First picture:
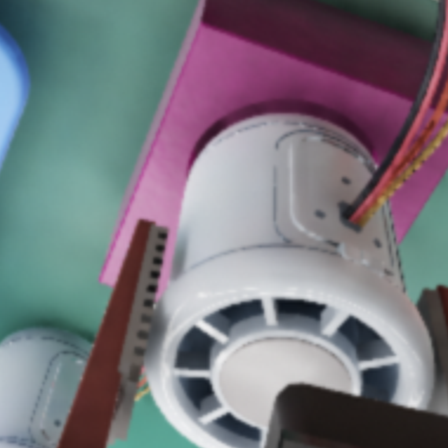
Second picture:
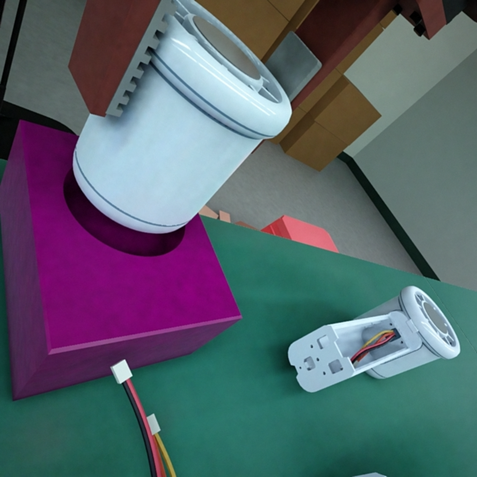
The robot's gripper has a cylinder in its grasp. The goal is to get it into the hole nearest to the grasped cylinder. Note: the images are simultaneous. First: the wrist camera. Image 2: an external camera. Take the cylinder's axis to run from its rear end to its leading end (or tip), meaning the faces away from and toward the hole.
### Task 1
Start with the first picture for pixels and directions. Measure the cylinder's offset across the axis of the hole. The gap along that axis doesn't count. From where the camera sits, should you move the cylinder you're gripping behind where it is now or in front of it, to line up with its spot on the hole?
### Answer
Behind
